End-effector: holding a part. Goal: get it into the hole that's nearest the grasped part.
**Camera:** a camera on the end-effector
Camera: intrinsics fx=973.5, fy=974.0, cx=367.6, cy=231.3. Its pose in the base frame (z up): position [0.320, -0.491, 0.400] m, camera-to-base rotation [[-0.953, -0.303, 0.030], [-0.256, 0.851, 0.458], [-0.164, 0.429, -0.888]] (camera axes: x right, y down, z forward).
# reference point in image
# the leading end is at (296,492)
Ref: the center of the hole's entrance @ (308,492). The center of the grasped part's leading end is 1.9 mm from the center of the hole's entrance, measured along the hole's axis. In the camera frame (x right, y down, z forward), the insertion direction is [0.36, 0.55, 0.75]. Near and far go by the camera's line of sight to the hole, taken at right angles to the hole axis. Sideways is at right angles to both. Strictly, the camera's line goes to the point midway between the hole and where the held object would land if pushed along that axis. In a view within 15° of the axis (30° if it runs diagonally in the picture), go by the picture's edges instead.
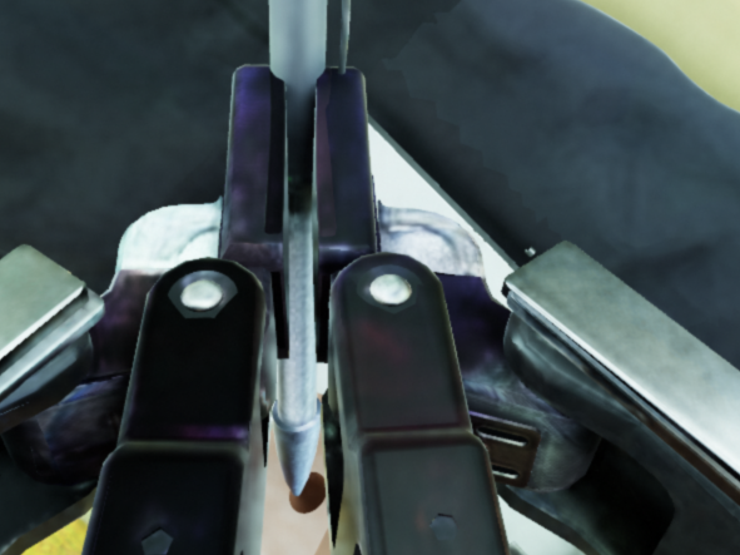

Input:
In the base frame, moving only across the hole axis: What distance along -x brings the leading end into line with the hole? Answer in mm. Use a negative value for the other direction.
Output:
1.5
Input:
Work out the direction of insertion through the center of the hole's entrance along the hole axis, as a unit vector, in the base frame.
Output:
[-0.49, 0.72, -0.49]
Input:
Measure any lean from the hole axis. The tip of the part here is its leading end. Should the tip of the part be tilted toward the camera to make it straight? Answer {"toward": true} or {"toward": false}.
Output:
{"toward": true}
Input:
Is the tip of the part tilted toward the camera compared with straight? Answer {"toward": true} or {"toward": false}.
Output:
{"toward": false}
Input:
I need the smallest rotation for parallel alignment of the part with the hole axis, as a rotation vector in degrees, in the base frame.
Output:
[-15, 4, 21]
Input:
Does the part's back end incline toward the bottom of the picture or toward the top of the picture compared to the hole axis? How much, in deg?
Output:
24 degrees up
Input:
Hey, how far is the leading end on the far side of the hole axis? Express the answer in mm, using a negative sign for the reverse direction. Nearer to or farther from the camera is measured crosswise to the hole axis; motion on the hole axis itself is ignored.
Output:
1.1
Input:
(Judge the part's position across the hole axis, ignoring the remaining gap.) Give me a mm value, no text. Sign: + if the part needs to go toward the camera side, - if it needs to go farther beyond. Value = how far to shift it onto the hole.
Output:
1.1
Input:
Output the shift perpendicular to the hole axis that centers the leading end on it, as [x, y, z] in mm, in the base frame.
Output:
[-1.5, -1.2, -0.3]
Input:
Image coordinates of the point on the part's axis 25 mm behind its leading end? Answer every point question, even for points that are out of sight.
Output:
(296,424)
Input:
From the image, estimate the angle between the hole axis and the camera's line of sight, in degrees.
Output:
32
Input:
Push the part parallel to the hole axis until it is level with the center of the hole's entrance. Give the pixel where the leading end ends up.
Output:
(300,495)
